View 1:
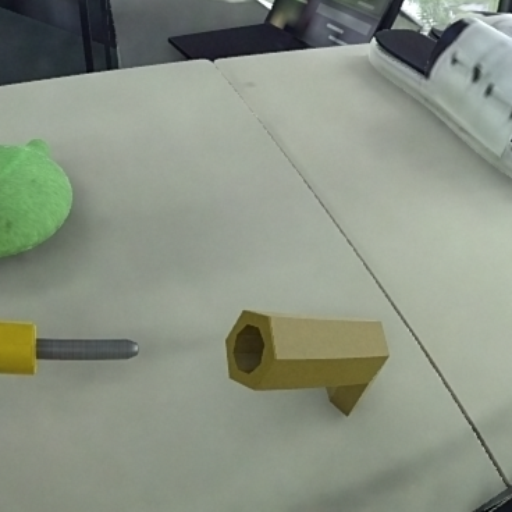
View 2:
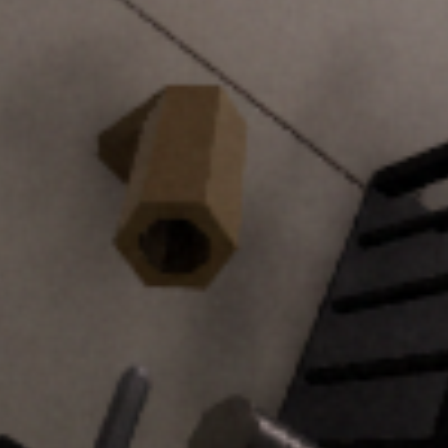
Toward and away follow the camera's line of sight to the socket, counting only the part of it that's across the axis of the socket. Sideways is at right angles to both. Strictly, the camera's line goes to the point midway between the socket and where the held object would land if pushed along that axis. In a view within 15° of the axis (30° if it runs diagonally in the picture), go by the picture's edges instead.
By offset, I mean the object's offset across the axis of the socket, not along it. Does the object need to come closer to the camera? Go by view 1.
Yes.

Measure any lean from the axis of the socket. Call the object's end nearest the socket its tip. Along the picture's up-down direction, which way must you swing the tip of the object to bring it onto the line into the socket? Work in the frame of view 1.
Downward

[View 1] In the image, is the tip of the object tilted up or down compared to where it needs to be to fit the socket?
up

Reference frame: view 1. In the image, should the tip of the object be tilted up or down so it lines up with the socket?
down

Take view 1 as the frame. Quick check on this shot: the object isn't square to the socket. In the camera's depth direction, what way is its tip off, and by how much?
Toward the camera, 13°

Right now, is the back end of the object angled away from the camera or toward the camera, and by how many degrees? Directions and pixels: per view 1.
Away from the camera, 13 degrees

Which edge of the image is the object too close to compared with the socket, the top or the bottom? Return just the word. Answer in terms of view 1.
bottom

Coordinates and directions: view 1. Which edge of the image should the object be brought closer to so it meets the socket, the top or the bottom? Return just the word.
top
